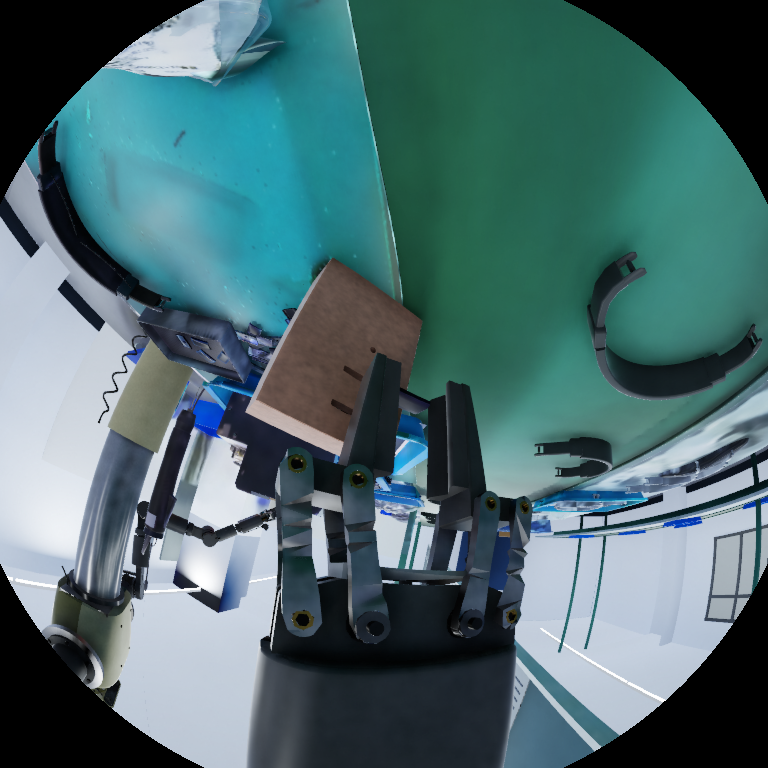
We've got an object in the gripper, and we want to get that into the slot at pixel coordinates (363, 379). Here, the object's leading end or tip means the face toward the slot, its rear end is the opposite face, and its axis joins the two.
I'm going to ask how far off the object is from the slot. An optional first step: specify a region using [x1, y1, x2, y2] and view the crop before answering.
[290, 320, 450, 480]
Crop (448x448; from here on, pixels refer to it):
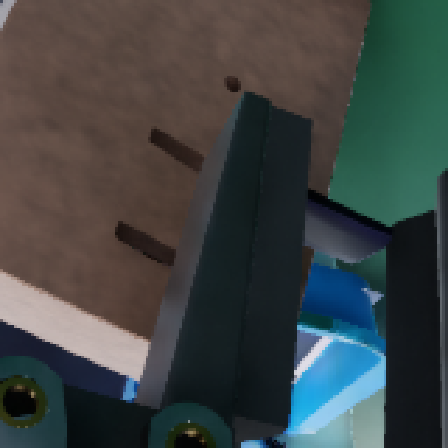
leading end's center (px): (295,237)
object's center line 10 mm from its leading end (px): (323,219)
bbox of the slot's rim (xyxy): [148, 127, 259, 200]
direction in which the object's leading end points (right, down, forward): [-0.49, 0.38, 0.78]
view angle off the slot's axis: 36.8°
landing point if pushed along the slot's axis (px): (239,256)

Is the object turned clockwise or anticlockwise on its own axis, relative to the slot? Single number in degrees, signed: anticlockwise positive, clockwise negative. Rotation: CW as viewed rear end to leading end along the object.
1.2
